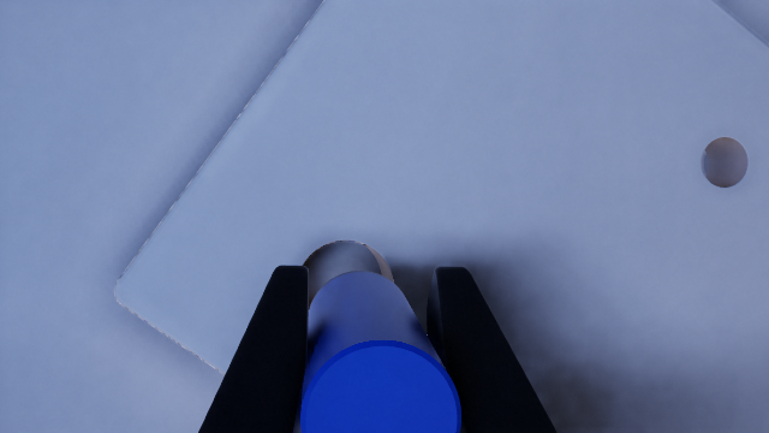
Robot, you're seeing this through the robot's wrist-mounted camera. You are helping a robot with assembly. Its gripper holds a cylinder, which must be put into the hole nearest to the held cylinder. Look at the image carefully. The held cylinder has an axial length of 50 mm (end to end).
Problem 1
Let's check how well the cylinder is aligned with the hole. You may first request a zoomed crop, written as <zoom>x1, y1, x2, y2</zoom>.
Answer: <zoom>240, 123, 550, 433</zoom>
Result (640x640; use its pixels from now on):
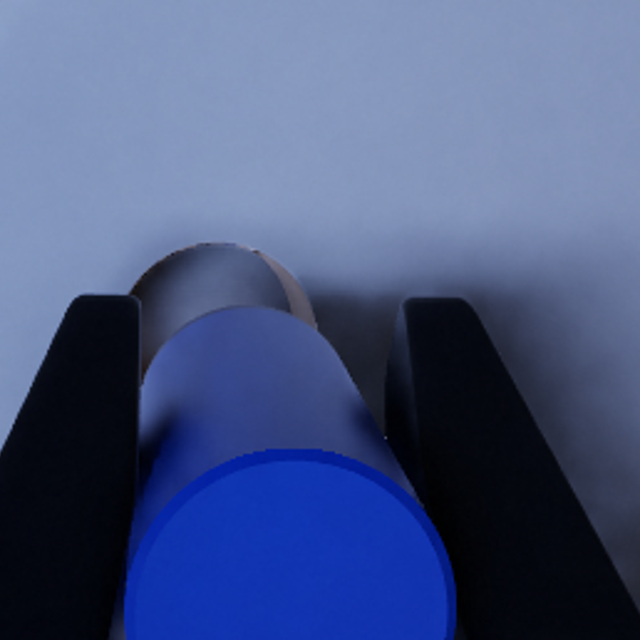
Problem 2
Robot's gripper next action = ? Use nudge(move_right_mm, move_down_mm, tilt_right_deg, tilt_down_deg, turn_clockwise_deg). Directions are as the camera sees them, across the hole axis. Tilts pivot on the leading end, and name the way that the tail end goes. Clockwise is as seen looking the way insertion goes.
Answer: nudge(-0.7, -3.3, 5, -3, 0)
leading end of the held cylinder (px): (246, 410)
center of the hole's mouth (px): (216, 344)
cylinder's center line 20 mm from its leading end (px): (259, 470)
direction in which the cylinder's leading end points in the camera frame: [-0.07, -0.08, 0.99]
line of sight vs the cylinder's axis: 11 deg
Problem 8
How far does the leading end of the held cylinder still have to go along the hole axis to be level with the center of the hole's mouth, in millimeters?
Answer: Hard to tell from nearly end-on: roughly 3 to 19 mm. A look from the side would settle it.
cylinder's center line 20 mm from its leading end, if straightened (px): (284, 455)
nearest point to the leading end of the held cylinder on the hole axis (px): (237, 366)
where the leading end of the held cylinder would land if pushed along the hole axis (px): (224, 384)
